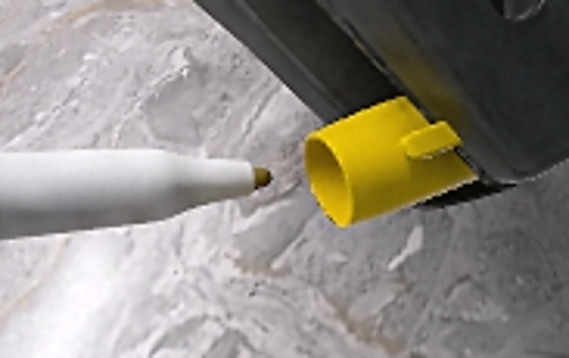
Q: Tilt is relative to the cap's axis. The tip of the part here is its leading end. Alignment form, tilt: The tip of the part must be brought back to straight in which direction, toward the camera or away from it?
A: The tip must be brought back 4° toward the camera.

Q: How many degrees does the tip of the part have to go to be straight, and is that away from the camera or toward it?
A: 4°, toward the camera

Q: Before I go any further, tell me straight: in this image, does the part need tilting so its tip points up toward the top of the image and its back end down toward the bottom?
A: Yes

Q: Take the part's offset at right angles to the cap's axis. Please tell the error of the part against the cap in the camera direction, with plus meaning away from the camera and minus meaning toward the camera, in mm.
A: +6 mm

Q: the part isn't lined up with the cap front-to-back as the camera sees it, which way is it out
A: back, away from the camera

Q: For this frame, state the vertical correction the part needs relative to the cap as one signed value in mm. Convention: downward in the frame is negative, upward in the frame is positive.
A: -3 mm
